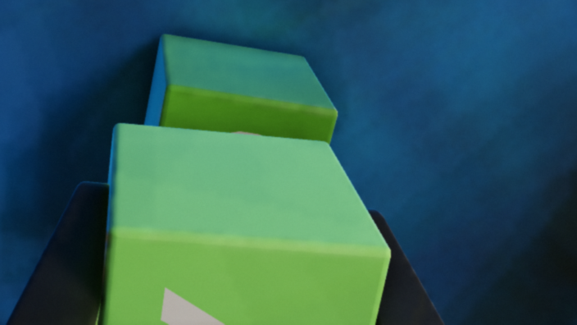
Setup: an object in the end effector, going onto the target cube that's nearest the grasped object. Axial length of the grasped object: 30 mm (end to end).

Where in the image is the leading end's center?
(208, 227)
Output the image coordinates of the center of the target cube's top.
(236, 178)
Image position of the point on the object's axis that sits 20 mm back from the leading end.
(224, 308)
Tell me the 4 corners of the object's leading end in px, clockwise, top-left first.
(113, 120), (329, 139), (294, 323), (94, 309)
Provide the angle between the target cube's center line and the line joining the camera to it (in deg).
28°
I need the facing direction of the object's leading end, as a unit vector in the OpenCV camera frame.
[-0.06, -0.33, 0.94]
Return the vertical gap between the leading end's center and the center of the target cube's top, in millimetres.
24.8 mm
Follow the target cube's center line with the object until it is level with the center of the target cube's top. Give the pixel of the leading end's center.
(196, 152)
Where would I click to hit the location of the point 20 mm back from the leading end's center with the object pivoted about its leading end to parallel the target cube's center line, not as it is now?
(223, 312)
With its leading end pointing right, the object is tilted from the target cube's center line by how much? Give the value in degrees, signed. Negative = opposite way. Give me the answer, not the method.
-1
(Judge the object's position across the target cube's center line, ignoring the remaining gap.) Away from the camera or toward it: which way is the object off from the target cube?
toward
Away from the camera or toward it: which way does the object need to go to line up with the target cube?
away
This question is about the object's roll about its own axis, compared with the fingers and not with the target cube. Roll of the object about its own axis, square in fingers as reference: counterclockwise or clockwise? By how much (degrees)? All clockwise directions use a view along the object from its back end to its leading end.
Counterclockwise, 1°
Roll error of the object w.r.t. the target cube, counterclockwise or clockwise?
Counterclockwise
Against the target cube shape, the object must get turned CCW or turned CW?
CW
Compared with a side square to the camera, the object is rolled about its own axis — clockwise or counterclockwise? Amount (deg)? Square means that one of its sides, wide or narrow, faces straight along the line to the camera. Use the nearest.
Clockwise, 17°
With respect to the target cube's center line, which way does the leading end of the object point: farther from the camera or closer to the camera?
Farther
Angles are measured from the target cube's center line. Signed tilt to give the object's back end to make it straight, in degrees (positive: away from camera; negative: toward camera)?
+2°
